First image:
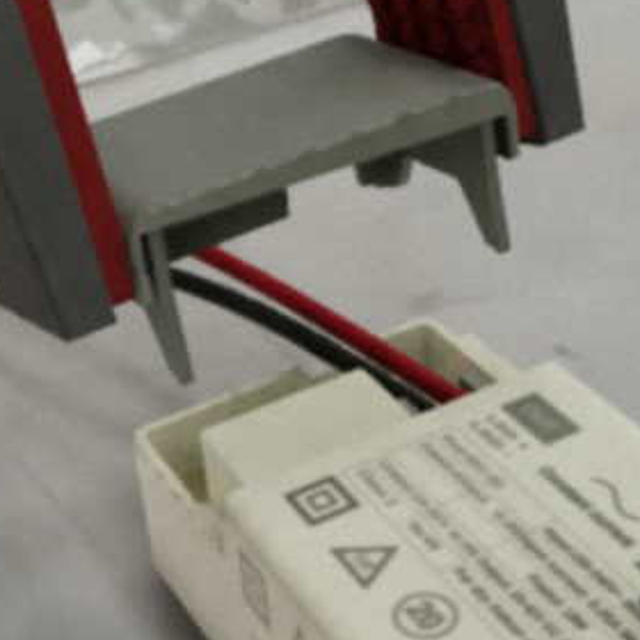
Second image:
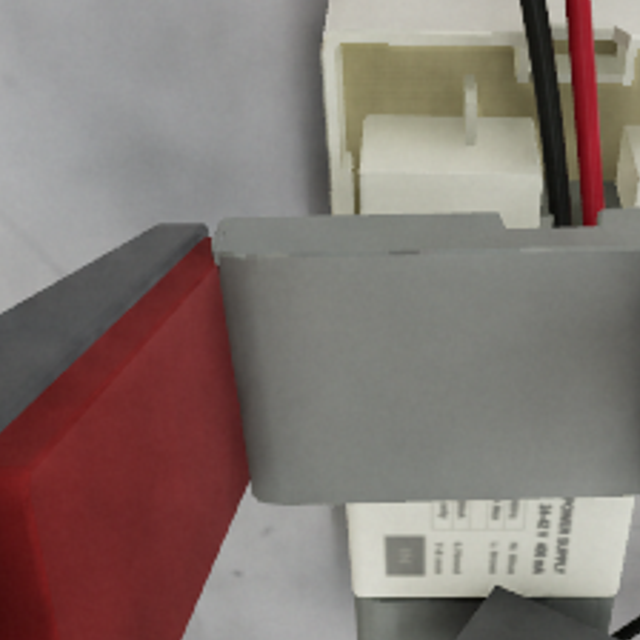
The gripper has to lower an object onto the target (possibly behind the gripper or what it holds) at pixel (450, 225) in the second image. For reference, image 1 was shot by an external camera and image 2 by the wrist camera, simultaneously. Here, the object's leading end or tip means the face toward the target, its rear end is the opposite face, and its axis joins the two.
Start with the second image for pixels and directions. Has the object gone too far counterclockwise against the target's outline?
Yes

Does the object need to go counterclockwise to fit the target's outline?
No

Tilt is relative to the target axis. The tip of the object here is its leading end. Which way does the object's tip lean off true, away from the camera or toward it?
Away

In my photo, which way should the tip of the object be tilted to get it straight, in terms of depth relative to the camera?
Toward the camera

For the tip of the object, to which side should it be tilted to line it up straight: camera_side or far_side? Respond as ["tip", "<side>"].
["tip", "camera_side"]
